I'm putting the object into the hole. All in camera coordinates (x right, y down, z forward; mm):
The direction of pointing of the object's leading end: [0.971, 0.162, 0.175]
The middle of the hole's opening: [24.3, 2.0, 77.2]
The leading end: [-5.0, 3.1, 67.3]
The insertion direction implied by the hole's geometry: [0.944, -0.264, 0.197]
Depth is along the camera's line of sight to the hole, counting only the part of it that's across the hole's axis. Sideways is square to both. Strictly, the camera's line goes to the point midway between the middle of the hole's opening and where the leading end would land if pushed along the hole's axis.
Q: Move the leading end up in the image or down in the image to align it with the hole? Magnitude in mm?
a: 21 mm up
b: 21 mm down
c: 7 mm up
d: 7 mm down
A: d
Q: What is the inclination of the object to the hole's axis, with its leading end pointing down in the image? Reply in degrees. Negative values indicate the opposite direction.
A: 25
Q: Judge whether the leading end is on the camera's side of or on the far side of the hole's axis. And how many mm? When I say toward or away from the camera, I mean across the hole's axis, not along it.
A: 5 mm to the camera's side
